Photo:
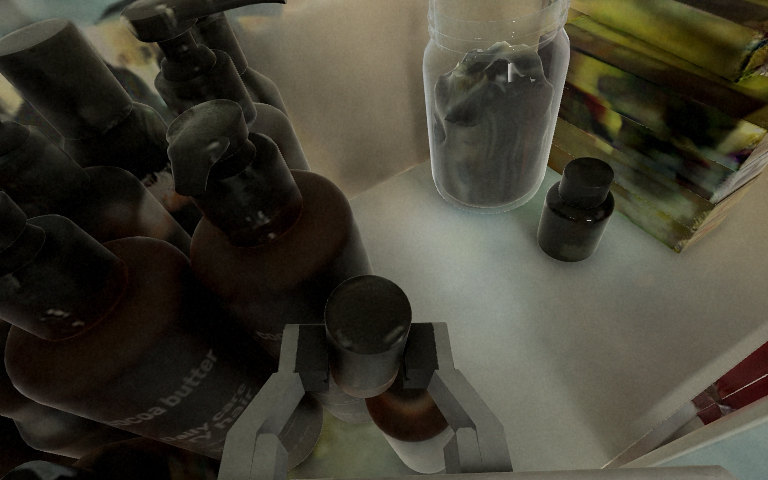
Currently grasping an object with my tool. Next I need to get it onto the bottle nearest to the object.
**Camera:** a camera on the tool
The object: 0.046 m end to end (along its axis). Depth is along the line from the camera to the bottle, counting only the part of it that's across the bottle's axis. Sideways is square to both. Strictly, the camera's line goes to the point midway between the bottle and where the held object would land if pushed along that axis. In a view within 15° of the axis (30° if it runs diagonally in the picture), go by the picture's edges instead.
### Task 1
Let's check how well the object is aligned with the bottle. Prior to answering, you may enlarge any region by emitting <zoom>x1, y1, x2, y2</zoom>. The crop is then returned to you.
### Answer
<zoom>270, 280, 470, 480</zoom>
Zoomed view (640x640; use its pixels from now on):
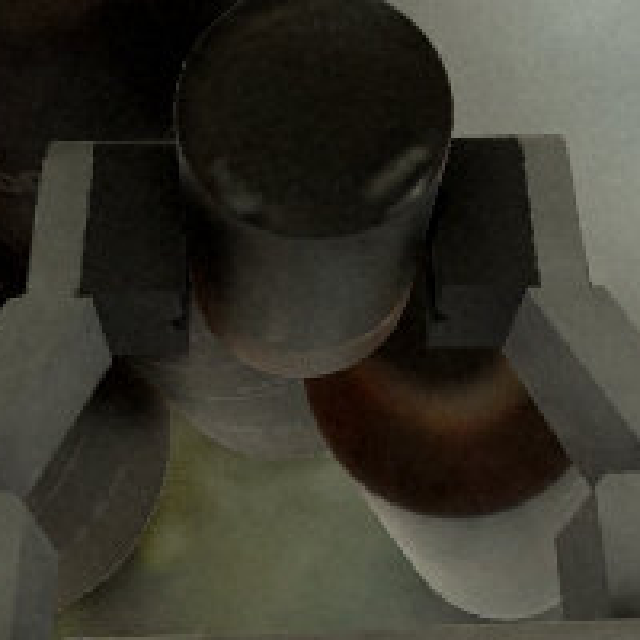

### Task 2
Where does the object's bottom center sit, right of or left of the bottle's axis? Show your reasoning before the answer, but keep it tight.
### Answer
Bottom at [302, 266], bottle at [446, 329]
Gap along the axis ≈ 19.1 mm
Pushed straight on, it lands at [330, 316]
Its miss has a component of 99.6 px left
Scale that way ≈ 7.47 px/mm
Offset = 99.6 / 7.47 = 13.3 mm
=> Left

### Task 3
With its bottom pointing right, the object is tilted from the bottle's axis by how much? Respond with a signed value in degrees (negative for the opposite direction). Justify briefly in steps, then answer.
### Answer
Bottom at [302, 266]
30 mm back along its center line: [309, 167]
If it were straight, that would be at [244, 164]
The difference has a component of 58.8 px right
At about 9.62 px/mm, that's 58.8 / 9.62 = 6.1 mm
Its top leans asin(6.1 / 30) = 12° that way, so its bottom points left
=> -12

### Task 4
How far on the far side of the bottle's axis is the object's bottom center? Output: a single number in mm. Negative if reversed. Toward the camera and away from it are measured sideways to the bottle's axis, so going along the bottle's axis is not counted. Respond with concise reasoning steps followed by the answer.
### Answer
Bottom at [302, 266], bottle at [446, 329]
Gap along the axis ≈ 19.1 mm
Pushed straight on, it lands at [330, 316]
Its miss has a component of 64.5 px away from the camera
Scale that way ≈ 7.35 px/mm
Offset = 64.5 / 7.35 = 8.8 mm
=> 8.8

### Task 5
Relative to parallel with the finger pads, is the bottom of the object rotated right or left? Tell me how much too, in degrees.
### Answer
Left, 1 deg

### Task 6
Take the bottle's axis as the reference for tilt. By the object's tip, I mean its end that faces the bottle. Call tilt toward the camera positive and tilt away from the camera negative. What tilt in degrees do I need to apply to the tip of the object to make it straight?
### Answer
+7°

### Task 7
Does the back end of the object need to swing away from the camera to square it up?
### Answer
Yes

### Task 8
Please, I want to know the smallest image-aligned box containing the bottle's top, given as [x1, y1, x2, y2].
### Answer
[347, 231, 547, 436]

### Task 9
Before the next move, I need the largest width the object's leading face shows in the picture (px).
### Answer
220 px

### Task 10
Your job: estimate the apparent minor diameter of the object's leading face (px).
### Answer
215 px

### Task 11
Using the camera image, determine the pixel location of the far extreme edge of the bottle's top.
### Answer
[403, 241]

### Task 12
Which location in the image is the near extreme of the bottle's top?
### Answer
[494, 426]

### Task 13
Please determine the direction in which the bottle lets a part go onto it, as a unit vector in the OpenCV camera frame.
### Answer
[0.17, 0.61, 0.78]

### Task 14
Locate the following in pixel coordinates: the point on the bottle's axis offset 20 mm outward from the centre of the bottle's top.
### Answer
[427, 276]

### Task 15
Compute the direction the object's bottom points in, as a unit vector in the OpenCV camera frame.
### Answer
[-0.07, 0.60, 0.79]

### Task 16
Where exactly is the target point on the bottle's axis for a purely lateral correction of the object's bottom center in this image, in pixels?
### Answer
[428, 278]
